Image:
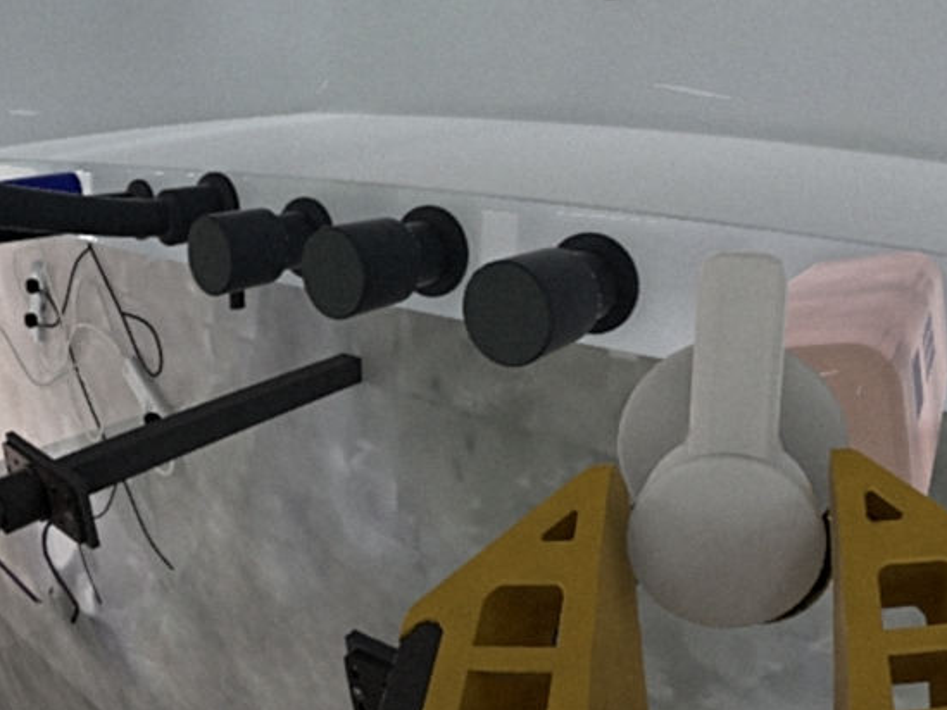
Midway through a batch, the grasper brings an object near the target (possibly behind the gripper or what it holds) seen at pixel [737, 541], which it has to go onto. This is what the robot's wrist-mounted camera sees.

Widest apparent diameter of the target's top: 202 px
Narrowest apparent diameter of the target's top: 169 px
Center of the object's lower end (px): (733, 448)
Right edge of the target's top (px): (838, 555)
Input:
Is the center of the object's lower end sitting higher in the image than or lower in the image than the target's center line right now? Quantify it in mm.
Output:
23 mm higher
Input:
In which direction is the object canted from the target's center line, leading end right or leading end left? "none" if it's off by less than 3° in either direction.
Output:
Left
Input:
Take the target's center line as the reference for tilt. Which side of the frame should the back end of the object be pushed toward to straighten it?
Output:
Left
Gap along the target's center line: 8 mm
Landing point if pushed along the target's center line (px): (745, 434)
